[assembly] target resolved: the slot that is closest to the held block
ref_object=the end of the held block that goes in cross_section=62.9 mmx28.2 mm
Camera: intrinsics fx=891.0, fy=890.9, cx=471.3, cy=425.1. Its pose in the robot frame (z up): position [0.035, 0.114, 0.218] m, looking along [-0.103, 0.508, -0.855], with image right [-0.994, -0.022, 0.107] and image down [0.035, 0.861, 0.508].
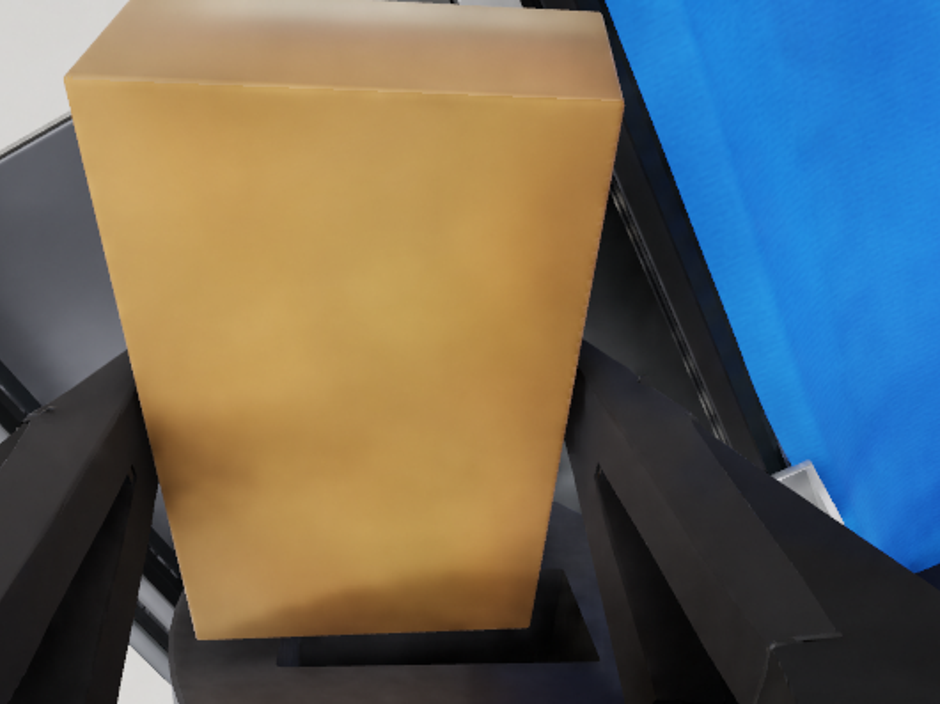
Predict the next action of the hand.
Tilt the held block's tail end 12.4° away from the viewer, pivoting on its leading end. Move the held block 15 mm to the right and 1 mm away from the viewer. Then push it straight in.
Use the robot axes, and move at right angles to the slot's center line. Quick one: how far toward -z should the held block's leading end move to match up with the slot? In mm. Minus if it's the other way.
0
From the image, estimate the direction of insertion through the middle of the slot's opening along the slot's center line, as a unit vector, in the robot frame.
[0.06, 1.00, 0.00]
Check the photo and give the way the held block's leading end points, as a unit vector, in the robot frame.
[0.04, 0.98, -0.21]
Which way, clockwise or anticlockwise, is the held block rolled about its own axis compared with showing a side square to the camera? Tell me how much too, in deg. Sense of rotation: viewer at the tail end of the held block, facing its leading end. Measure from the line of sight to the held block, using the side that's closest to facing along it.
0.5° anticlockwise
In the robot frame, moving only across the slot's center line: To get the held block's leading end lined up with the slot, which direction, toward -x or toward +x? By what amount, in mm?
15 mm -x
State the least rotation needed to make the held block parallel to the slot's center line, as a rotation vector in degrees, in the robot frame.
[12, -1, -2]
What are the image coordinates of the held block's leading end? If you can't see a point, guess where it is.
(366, 576)
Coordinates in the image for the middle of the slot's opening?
(436, 613)
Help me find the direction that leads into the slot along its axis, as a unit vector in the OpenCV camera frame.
[-0.09, 0.86, 0.50]
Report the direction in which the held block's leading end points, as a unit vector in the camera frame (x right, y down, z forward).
[-0.08, 0.73, 0.67]
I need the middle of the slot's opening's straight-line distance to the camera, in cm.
19.0 cm
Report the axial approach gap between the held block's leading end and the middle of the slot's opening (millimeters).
10
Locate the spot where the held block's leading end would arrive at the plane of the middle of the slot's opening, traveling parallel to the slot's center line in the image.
(364, 614)
